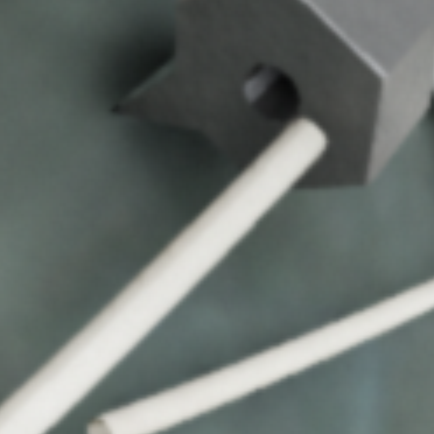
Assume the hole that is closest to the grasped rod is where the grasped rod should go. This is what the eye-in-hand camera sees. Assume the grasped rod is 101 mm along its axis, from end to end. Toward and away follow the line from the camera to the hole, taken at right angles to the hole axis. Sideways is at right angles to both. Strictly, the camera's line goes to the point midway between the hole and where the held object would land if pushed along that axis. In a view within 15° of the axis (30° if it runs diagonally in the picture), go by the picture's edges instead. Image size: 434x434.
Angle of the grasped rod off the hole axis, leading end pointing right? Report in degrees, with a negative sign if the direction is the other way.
+1
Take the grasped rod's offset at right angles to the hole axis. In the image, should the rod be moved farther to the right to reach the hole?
No
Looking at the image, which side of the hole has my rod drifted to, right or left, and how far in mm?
Right, 7.2 mm
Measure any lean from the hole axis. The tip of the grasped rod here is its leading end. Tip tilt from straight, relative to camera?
11° toward the camera.
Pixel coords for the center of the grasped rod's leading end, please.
x=309, y=135
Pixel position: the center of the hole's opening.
x=271, y=92
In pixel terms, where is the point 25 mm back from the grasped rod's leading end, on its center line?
x=183, y=263
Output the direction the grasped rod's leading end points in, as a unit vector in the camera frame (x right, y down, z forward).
[0.69, -0.56, 0.46]
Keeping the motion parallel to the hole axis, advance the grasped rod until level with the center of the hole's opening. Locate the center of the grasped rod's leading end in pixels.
x=314, y=129
